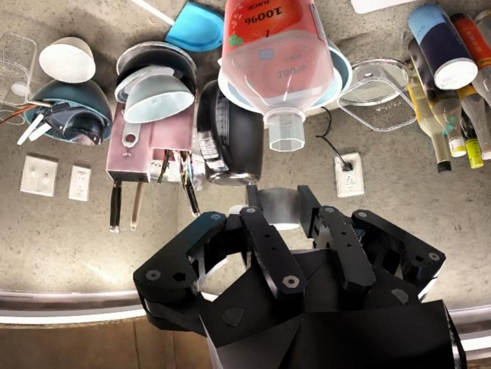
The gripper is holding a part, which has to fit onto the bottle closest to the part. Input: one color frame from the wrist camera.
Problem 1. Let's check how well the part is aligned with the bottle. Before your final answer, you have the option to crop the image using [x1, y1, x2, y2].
[200, 110, 350, 260]
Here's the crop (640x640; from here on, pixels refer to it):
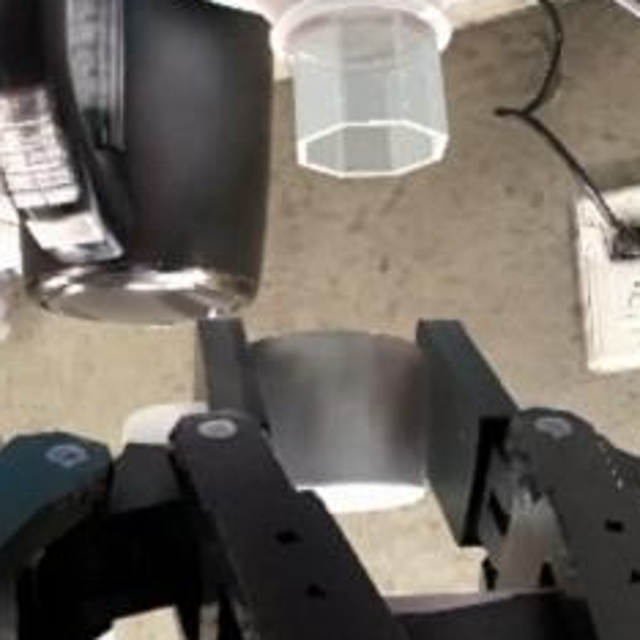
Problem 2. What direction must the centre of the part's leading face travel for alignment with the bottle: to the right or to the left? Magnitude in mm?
9.5 mm right
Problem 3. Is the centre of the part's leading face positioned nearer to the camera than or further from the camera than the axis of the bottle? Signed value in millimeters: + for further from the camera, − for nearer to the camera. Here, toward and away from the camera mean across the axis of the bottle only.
2.5
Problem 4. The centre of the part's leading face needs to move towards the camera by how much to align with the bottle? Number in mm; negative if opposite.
2.5
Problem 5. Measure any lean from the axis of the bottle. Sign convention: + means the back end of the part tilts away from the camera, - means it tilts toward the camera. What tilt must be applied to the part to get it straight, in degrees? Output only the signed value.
+5
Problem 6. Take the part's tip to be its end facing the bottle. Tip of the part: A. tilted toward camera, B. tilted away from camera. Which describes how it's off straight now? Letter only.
B
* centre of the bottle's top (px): (371, 151)
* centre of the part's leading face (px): (324, 357)
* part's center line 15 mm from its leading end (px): (327, 447)
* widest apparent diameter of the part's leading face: 196 px
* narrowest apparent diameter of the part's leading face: 53 px
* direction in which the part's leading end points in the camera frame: [0.00, -0.95, 0.31]
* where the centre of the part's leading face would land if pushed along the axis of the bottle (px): (316, 159)
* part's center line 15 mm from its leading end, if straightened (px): (326, 448)
